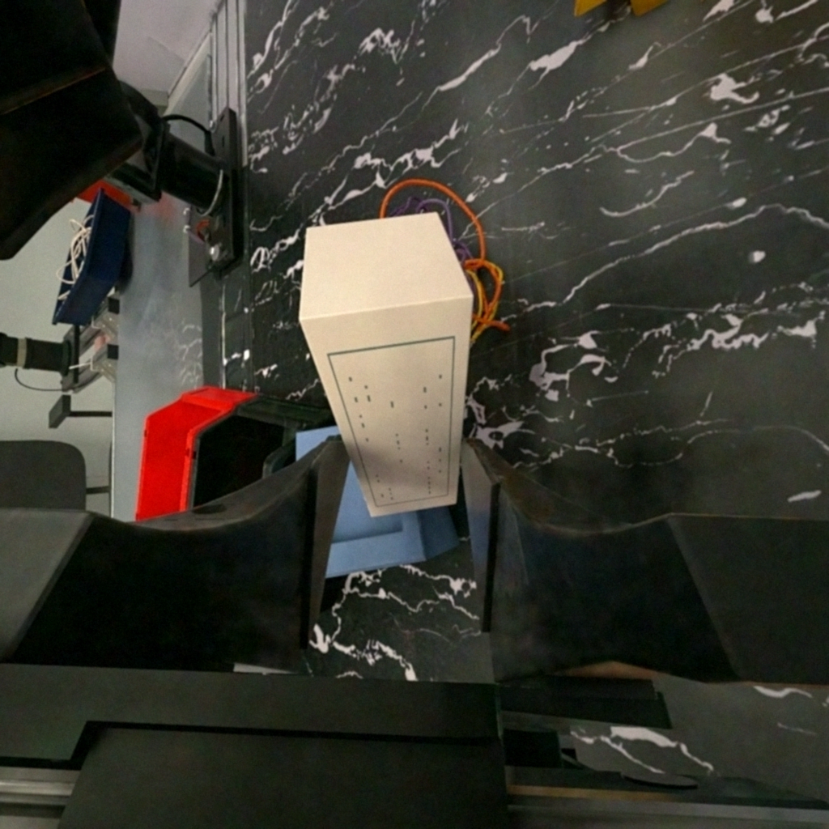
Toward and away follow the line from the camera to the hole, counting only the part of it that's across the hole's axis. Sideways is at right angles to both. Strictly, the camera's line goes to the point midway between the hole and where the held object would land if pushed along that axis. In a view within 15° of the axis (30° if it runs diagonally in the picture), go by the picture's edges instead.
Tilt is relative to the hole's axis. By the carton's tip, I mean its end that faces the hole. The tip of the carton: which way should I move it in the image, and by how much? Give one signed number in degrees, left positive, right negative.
-7°
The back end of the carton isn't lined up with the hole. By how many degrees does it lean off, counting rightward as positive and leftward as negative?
+7°
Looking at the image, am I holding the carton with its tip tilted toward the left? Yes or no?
Yes
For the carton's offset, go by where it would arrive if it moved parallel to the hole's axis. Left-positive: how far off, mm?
-30.9 mm
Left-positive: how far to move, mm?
30.9 mm
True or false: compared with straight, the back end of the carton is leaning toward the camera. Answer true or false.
false
